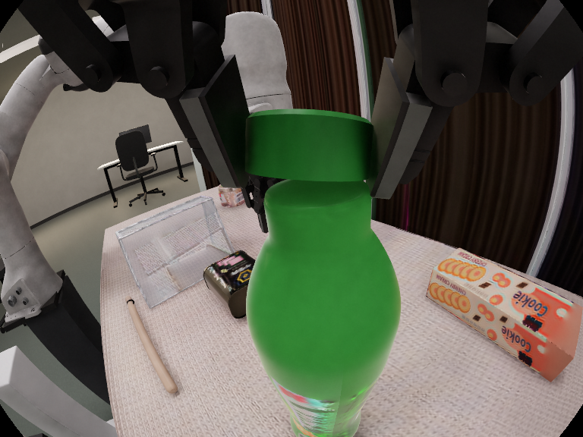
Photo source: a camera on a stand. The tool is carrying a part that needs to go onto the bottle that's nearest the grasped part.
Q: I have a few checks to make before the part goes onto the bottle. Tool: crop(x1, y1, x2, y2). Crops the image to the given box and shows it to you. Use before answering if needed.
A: crop(220, 100, 410, 290)
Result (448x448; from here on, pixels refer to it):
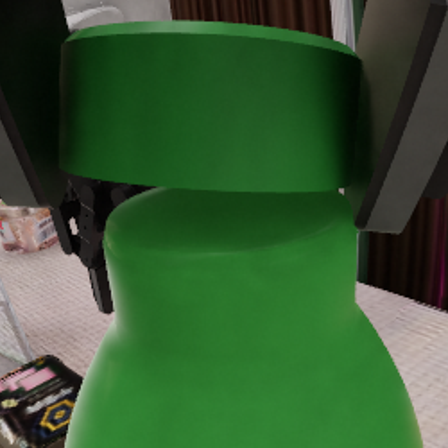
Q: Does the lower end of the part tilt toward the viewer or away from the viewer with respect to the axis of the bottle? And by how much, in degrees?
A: 8° toward
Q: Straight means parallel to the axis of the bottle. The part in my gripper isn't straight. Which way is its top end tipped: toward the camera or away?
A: Away from the camera.
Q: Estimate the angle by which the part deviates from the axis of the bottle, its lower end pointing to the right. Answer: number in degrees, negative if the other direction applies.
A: -8
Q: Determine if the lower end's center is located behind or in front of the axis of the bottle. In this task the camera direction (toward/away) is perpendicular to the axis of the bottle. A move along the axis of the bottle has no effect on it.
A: Behind
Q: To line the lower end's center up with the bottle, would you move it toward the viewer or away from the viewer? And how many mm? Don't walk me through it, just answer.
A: 4.7 mm toward
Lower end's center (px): (205, 167)
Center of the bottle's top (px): (228, 207)
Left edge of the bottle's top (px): (104, 218)
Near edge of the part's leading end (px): (208, 190)
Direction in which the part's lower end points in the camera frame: [-0.04, 0.95, 0.31]
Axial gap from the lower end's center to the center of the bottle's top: 4.5 mm
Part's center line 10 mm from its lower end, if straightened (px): (198, 95)
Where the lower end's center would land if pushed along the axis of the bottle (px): (208, 198)
